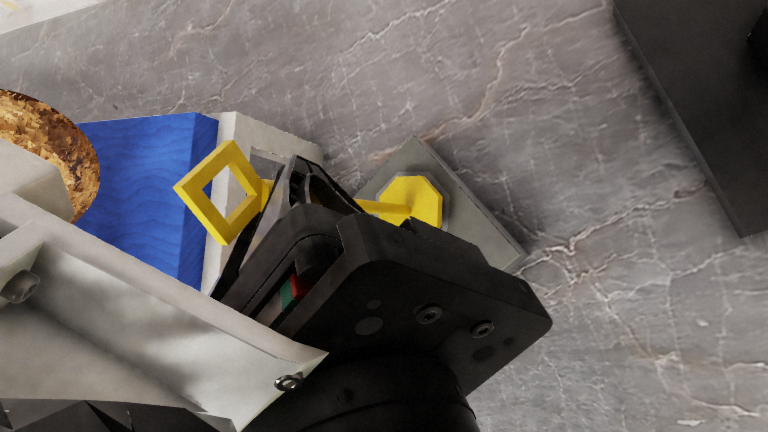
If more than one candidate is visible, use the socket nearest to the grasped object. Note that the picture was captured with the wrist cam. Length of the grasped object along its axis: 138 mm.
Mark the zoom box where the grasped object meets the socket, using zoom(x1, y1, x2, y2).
zoom(210, 10, 520, 320)
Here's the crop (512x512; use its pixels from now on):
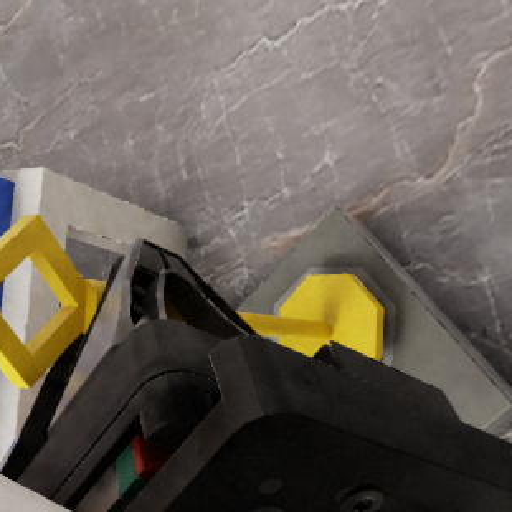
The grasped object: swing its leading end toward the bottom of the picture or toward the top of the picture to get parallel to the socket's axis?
down
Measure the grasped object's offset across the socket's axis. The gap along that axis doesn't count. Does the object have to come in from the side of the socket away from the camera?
No
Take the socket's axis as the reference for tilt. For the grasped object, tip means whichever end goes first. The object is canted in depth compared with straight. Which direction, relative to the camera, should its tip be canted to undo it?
Away from the camera
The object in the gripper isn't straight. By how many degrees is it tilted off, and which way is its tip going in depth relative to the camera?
7°, tip toward the camera
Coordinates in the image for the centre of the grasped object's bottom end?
(333, 332)
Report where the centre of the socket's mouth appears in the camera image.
(330, 332)
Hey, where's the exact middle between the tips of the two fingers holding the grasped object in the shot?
(137, 289)
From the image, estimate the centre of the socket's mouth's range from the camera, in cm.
25.8 cm
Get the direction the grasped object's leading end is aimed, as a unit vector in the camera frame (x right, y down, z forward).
[0.57, 0.04, 0.82]
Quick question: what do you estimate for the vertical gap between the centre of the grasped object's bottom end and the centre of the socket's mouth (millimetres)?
4.9 mm
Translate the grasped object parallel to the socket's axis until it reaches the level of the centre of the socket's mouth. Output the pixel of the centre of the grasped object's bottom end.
(338, 334)
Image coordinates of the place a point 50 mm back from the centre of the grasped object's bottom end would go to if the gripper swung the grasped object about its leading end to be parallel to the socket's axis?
(261, 312)
